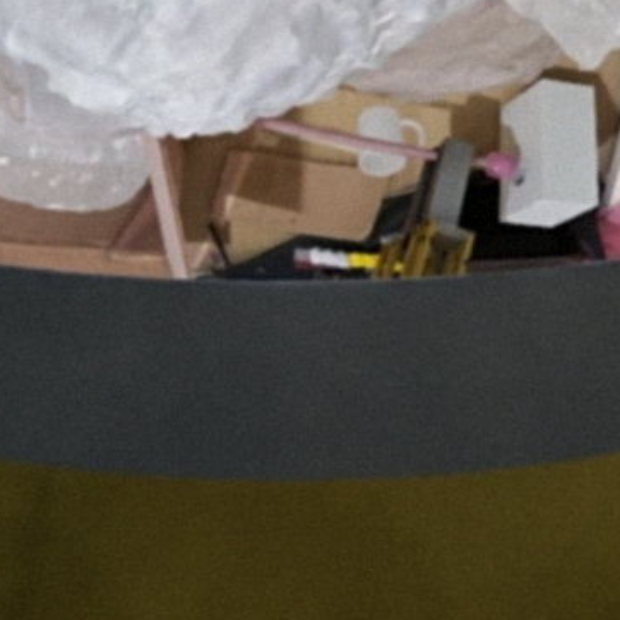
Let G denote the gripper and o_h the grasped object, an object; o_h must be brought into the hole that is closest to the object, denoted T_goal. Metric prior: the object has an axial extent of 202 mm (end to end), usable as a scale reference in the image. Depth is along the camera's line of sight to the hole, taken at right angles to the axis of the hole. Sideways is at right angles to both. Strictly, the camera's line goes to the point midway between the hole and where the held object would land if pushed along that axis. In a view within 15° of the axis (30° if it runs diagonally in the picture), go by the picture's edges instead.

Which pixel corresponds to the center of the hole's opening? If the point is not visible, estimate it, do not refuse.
[519, 172]

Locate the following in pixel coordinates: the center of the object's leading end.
[514, 167]

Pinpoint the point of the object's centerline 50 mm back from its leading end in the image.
[452, 158]

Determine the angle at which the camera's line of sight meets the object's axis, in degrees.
61.9°

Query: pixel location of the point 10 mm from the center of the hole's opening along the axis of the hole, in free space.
[507, 170]

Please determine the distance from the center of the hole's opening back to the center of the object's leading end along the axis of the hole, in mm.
3.9 mm

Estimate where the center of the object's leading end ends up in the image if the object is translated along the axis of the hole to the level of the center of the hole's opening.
[519, 168]

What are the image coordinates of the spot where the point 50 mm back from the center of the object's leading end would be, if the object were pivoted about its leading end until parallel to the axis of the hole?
[452, 158]

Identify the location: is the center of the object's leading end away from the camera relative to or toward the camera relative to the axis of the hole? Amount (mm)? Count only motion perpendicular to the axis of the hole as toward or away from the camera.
Unclear from this view: probably between 9.0 mm toward and 3.0 mm away. A closer look or another angle would help.
